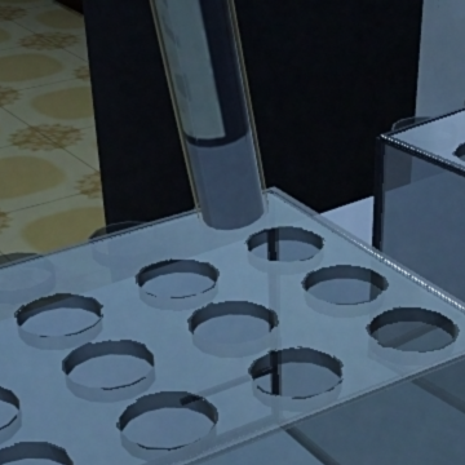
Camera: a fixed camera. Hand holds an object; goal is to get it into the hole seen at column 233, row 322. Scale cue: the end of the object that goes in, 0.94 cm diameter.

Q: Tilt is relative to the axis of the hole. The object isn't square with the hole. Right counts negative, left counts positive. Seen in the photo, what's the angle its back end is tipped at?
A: 8°

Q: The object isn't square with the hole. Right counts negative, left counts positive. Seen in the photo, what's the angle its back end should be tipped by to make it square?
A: -8°

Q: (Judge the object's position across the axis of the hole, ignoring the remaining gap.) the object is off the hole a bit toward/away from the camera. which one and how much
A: away, 5.8 mm
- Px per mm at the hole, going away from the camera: 3.6
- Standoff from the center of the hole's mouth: 13.2 mm
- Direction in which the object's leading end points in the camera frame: [0.14, 0.70, 0.70]

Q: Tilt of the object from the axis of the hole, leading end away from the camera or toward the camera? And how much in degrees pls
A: Away, 7°

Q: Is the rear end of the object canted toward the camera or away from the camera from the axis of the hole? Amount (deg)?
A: Toward, 7°
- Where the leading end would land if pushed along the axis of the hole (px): (236, 301)
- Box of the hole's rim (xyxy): [190, 301, 275, 344]
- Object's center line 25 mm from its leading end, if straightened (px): (228, 16)

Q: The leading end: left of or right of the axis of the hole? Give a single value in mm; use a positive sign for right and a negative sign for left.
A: 0.5
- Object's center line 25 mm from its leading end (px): (197, 28)
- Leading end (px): (233, 213)
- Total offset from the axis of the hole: 5.9 mm
